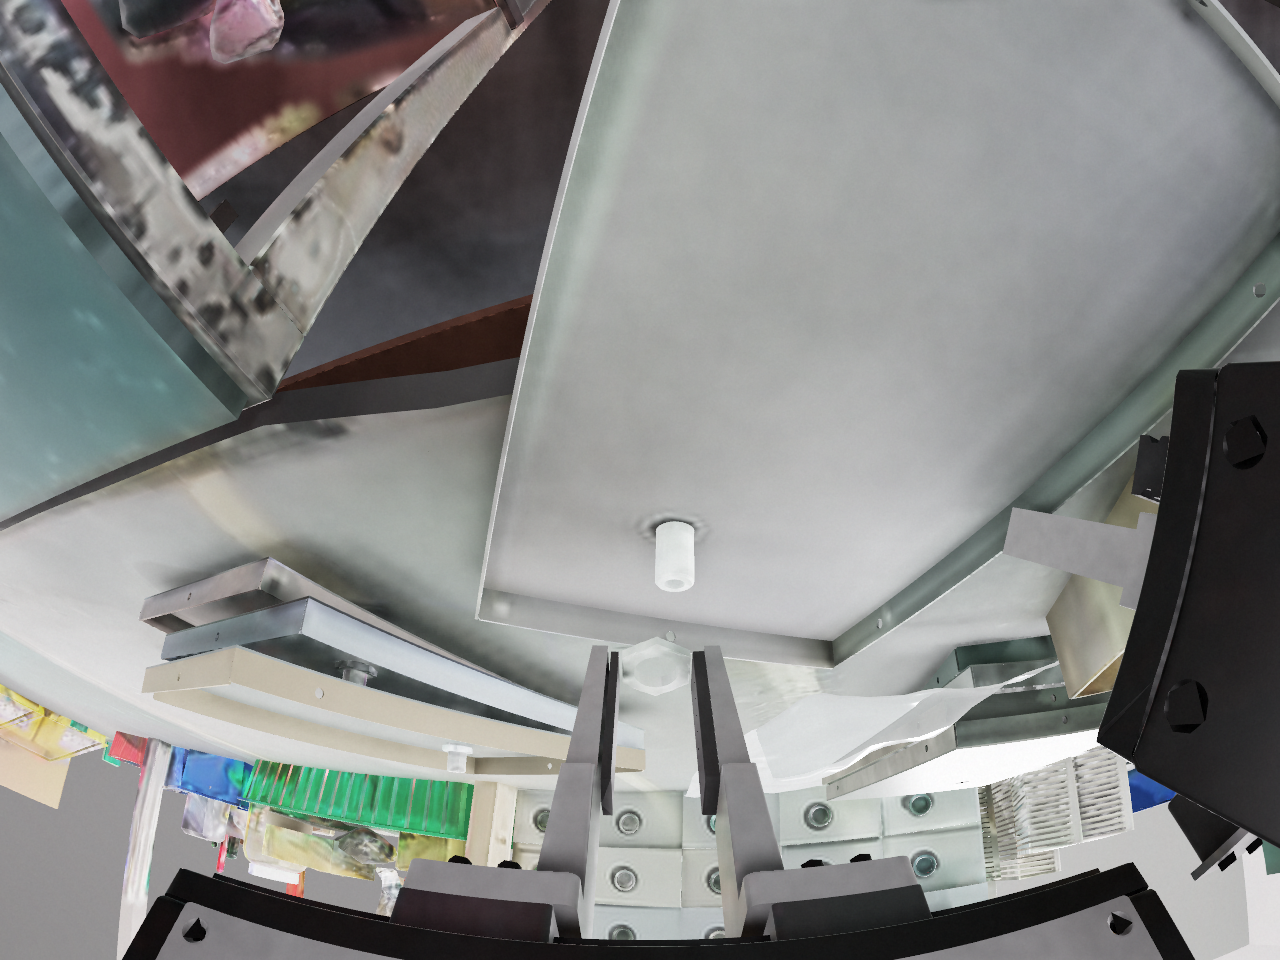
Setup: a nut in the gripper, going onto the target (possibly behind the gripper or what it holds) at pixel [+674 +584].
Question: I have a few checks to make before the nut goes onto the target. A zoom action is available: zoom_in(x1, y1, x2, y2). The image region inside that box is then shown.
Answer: zoom_in(570, 540, 770, 740)
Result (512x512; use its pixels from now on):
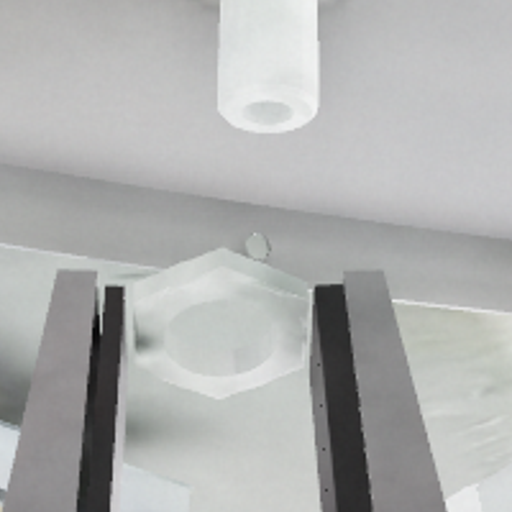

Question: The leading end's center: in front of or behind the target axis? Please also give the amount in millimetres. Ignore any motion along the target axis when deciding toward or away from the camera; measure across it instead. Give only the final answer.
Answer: 2.1 mm in front

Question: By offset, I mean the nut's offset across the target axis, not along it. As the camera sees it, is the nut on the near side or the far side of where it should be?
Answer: the near side

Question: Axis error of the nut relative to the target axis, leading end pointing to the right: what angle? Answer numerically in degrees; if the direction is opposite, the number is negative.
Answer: -3

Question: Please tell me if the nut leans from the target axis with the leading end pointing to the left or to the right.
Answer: Left

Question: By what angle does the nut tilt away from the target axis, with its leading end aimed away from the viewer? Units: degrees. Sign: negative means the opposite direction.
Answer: 24

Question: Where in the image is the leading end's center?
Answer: x=219, y=313

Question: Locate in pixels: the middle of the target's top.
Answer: x=267, y=113

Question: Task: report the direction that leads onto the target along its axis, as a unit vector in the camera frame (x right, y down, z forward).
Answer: [0.04, -0.81, 0.59]

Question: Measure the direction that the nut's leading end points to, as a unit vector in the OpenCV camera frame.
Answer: [0.00, -0.50, 0.87]

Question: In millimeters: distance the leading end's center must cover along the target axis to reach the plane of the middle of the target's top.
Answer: 24.1 mm

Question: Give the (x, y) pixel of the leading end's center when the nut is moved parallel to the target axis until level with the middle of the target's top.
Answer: x=225, y=103
